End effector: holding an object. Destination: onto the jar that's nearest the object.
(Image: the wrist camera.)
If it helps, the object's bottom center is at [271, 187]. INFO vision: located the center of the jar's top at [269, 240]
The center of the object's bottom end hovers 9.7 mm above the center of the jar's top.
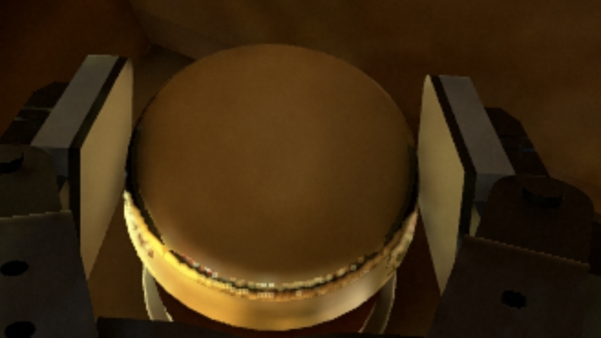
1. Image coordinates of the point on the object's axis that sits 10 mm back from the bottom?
[273, 155]

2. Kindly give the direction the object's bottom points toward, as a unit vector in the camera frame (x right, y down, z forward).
[-0.04, 0.72, 0.69]

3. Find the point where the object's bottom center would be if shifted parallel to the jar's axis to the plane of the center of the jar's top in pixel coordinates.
[271, 202]

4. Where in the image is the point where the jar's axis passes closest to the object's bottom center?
[269, 227]

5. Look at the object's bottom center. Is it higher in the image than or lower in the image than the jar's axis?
Higher

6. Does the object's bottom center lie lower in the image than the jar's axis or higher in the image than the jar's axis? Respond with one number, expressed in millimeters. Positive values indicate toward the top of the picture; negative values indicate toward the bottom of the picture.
6.9

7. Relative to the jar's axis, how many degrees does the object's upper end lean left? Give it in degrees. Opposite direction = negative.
-2

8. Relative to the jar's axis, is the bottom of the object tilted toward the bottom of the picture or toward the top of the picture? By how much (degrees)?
15 degrees down
